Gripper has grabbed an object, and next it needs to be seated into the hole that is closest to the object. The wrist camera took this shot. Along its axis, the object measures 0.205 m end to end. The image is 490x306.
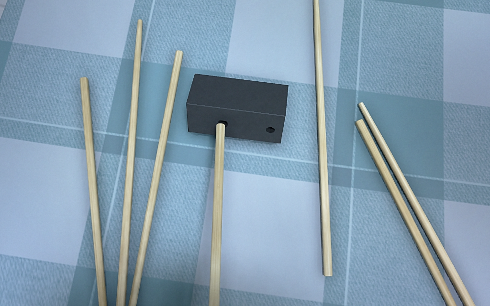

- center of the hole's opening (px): x=222, y=123
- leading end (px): x=220, y=125
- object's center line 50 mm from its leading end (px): x=218, y=195
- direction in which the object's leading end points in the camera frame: [-0.01, -0.77, 0.63]
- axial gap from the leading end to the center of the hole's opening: 7.6 mm
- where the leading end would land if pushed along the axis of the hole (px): x=222, y=116
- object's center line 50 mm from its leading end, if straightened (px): x=205, y=194
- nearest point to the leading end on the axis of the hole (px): x=220, y=132
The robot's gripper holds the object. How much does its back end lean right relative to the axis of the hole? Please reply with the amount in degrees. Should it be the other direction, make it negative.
7
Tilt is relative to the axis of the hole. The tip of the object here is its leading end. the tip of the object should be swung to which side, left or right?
right
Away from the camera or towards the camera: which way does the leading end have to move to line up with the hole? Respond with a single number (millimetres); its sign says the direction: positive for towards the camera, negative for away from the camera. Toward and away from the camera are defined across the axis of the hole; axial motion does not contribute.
-6.3
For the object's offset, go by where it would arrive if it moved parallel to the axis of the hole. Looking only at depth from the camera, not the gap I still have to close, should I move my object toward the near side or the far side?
Toward the far side.
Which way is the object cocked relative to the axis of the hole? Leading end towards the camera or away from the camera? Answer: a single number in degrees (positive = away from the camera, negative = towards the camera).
1
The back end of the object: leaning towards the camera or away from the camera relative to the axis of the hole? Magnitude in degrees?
towards, 1°
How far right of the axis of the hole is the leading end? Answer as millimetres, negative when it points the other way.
-1.1
